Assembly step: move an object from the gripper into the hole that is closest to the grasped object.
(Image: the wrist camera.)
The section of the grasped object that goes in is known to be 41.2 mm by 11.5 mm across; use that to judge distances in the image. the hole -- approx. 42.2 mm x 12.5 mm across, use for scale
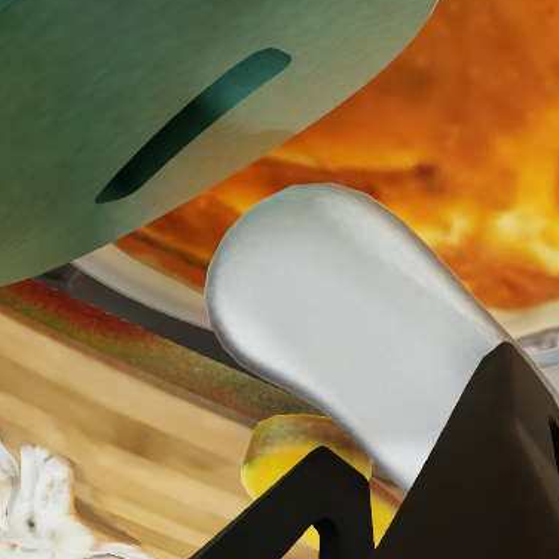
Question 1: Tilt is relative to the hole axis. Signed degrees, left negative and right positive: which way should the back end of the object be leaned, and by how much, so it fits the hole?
-12.7°

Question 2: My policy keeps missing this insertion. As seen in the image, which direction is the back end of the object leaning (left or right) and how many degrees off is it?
Right, 12.7 degrees
